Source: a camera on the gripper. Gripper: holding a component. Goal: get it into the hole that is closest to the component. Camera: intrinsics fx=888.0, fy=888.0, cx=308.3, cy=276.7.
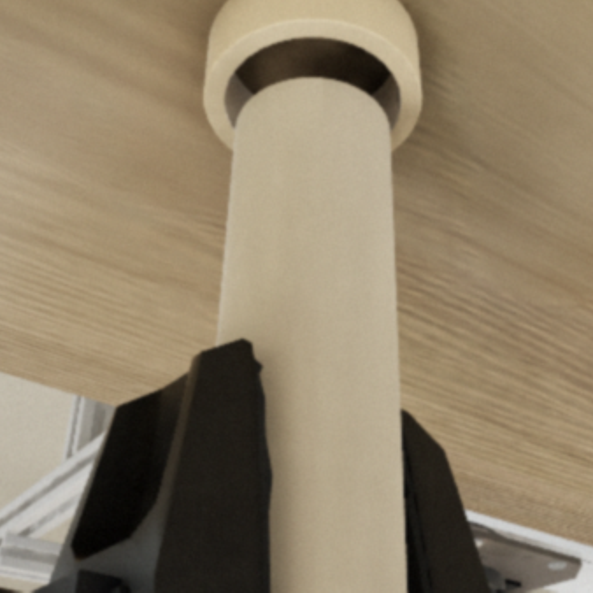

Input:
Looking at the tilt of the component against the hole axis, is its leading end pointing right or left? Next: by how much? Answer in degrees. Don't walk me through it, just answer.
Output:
Right, 0.8°
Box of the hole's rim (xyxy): [226, 38, 399, 164]
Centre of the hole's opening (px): (312, 106)
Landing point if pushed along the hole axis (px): (312, 120)
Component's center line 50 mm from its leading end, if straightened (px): (311, 367)
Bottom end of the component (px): (312, 133)
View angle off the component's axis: 47.0°
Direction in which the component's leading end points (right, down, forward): [0.02, -0.83, 0.56]
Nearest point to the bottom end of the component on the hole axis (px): (312, 119)
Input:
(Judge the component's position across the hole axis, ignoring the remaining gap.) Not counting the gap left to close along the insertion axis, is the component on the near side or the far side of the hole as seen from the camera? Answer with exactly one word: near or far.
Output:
far
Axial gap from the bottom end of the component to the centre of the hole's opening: 3.3 mm
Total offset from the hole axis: 3.7 mm
